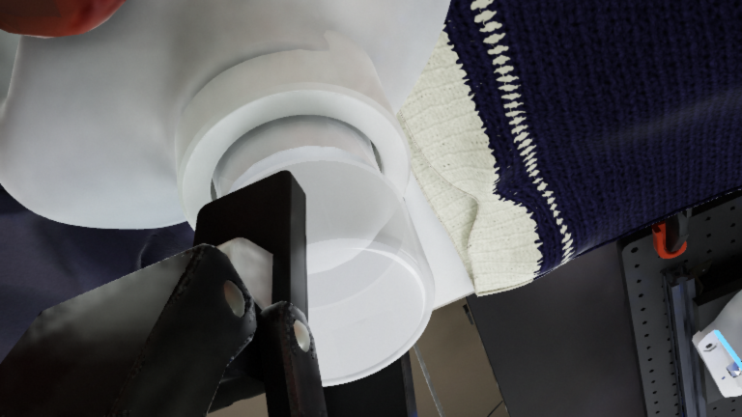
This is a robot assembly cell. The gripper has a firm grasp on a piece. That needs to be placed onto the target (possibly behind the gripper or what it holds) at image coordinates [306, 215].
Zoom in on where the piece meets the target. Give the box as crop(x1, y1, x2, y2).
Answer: crop(100, 10, 450, 360)
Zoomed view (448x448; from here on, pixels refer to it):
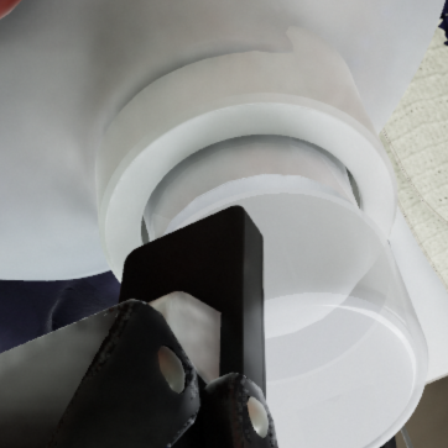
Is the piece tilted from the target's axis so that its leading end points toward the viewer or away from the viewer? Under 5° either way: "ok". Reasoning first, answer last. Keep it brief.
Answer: Leading end at [271, 293]
20 mm back along its center line: [291, 369]
If it were straight, that would be at [291, 374]
The difference has a component of 4.7 px toward the viewer
At about 4.09 px/mm, that's 4.7 / 4.09 = 1.1 mm
Its rear end leans asin(1.1 / 20) = 3° that way, so its leading end points away from the viewer
=> ok
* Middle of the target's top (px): [263, 262]
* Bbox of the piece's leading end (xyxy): [140, 186, 394, 385]
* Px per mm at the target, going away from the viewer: 4.0
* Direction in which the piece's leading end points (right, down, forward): [-0.22, -0.59, 0.77]
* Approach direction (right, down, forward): [-0.22, -0.64, 0.74]
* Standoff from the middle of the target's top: 8.3 mm
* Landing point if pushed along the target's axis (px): [263, 263]
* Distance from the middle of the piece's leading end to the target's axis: 0.3 mm
